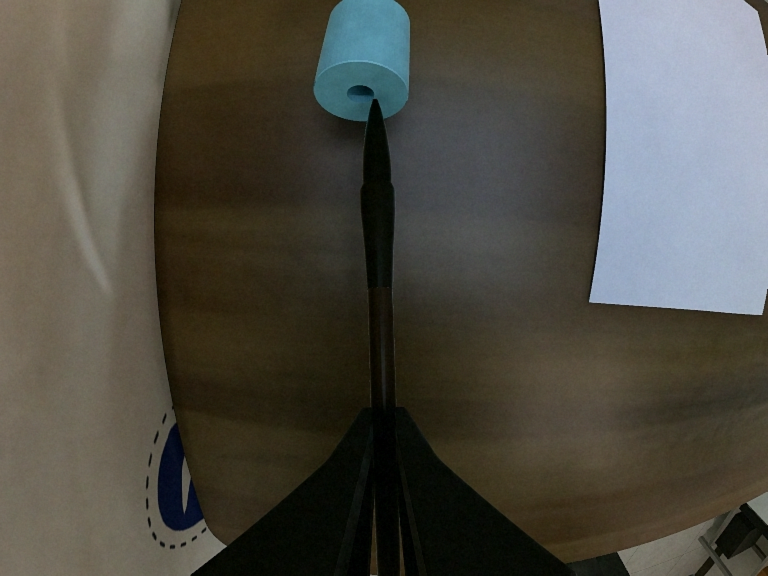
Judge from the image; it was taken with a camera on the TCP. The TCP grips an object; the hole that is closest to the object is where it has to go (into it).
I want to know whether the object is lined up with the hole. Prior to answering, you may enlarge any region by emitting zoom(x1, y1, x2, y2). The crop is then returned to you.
zoom(320, 50, 420, 150)
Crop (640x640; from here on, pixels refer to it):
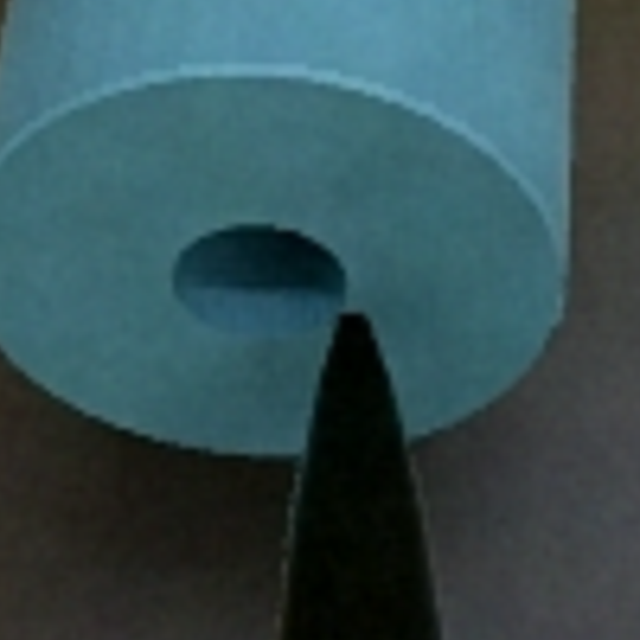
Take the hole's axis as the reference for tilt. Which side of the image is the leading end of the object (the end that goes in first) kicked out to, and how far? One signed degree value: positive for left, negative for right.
5°
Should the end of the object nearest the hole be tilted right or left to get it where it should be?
right
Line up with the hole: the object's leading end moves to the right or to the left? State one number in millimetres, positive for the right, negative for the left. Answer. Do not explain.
-6
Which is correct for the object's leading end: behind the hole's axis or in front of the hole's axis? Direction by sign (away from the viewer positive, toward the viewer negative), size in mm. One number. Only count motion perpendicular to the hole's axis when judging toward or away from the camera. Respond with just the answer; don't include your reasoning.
2
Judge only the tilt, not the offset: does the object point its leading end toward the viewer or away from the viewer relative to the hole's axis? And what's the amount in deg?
1 deg toward
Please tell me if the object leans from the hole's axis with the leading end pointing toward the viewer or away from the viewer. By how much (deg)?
1 deg toward
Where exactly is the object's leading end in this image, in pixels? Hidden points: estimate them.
[353, 314]
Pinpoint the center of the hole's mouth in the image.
[259, 283]
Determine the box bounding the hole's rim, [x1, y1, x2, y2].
[171, 225, 348, 337]
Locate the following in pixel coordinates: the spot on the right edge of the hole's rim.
[348, 290]
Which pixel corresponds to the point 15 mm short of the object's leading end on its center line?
[357, 513]
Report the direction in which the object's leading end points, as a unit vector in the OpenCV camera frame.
[-0.03, -0.99, 0.17]
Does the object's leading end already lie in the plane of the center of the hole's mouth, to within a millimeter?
Yes
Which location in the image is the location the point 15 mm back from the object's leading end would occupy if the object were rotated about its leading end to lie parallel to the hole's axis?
[336, 510]
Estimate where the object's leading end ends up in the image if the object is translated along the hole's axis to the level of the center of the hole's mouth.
[353, 309]
